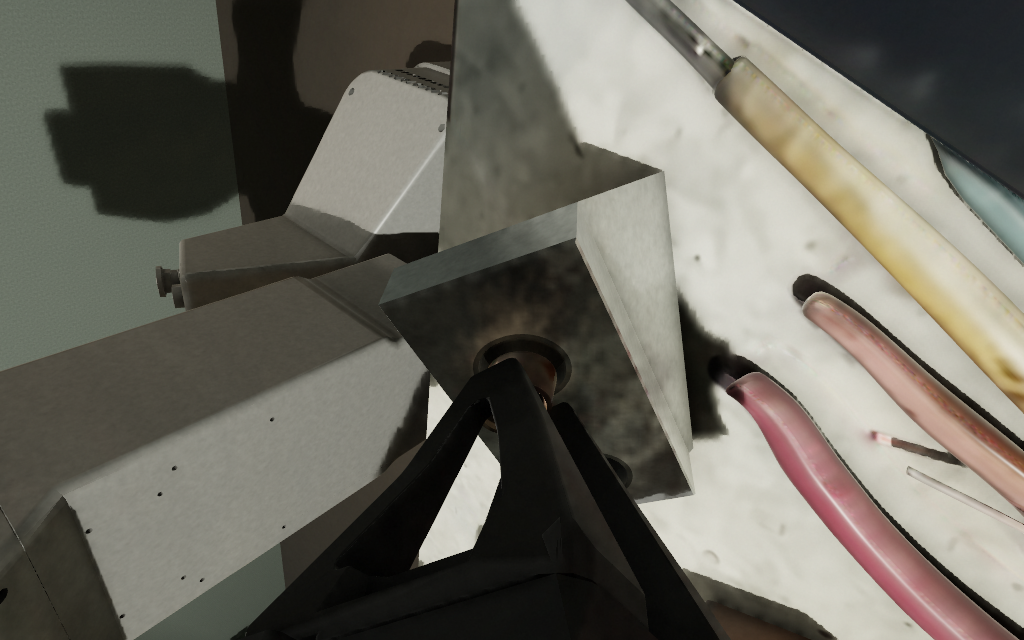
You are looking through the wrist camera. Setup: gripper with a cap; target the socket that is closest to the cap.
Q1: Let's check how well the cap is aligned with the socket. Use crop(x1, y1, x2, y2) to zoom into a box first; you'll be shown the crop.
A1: crop(420, 300, 580, 460)
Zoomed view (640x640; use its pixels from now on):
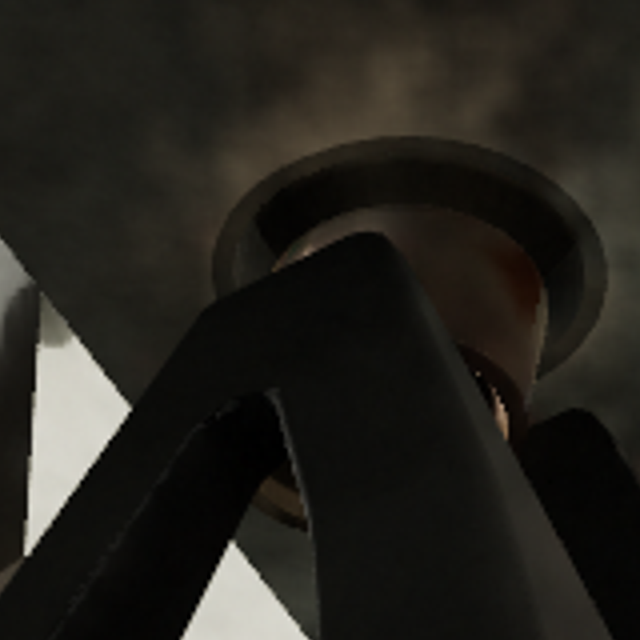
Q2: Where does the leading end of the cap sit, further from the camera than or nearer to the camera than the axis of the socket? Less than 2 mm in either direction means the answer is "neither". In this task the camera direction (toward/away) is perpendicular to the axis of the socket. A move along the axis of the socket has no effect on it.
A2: neither
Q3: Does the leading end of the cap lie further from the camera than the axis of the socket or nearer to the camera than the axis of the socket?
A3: Further
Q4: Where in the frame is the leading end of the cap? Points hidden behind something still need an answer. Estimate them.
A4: (404, 302)
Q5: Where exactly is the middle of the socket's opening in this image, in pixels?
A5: (407, 280)
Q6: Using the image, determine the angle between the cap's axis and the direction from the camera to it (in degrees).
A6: 46
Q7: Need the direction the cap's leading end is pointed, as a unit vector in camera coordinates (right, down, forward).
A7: [0.09, -0.64, 0.76]
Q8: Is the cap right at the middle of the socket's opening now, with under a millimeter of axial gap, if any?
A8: Yes
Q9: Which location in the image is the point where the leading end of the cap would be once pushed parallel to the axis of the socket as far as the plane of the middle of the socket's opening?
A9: (405, 295)
